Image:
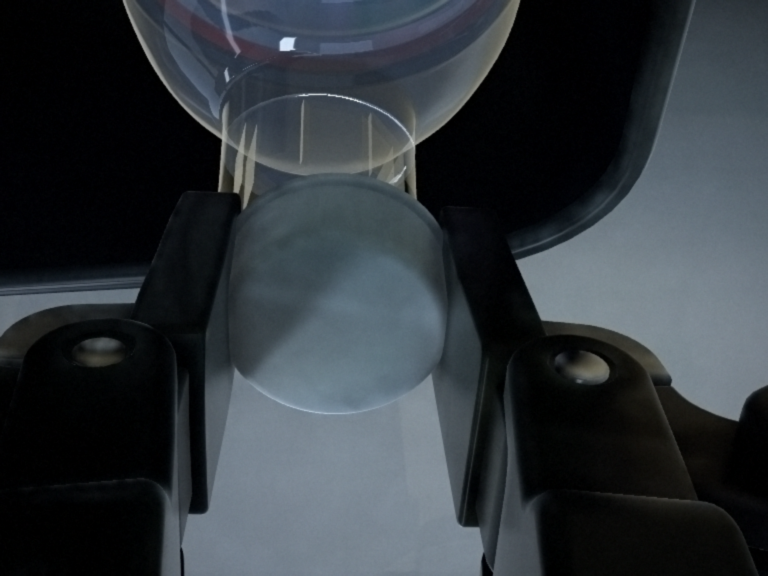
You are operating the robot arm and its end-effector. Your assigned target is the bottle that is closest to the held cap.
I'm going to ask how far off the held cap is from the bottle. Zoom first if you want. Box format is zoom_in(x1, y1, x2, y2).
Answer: zoom_in(160, 80, 570, 490)
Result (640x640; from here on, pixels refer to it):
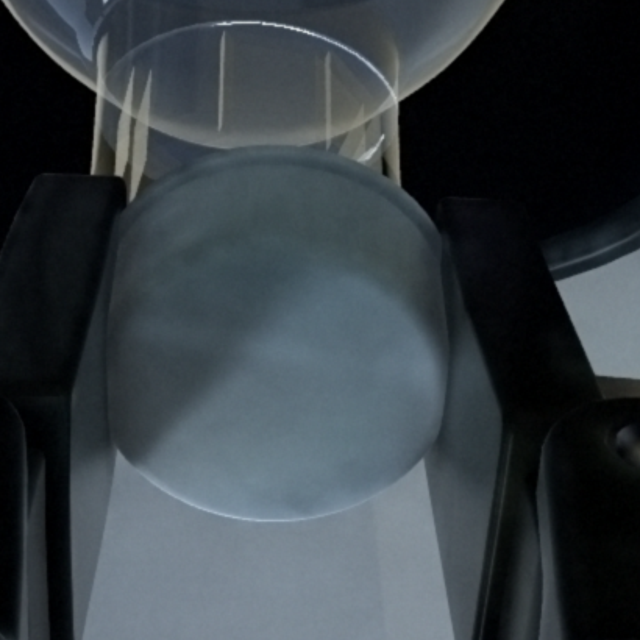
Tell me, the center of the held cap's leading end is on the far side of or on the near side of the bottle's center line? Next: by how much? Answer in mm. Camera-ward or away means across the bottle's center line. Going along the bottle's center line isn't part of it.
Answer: Far side, 3 mm
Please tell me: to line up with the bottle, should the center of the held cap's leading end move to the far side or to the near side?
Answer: Near side
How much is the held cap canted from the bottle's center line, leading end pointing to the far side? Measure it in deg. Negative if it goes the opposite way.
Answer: 26
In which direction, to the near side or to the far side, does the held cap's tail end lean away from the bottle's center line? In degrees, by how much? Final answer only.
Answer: Near side, 26 degrees
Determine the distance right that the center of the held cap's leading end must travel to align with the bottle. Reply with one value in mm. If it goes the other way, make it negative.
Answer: -2
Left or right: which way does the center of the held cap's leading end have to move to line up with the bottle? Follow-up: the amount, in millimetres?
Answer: Left, 2 mm
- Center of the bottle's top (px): (246, 205)
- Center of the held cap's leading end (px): (275, 301)
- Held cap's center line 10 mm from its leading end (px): (274, 378)
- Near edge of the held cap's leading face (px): (279, 142)
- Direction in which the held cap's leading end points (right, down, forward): [-0.03, -0.59, 0.81]
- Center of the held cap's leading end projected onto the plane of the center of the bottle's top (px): (276, 226)
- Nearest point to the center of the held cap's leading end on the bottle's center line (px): (244, 282)
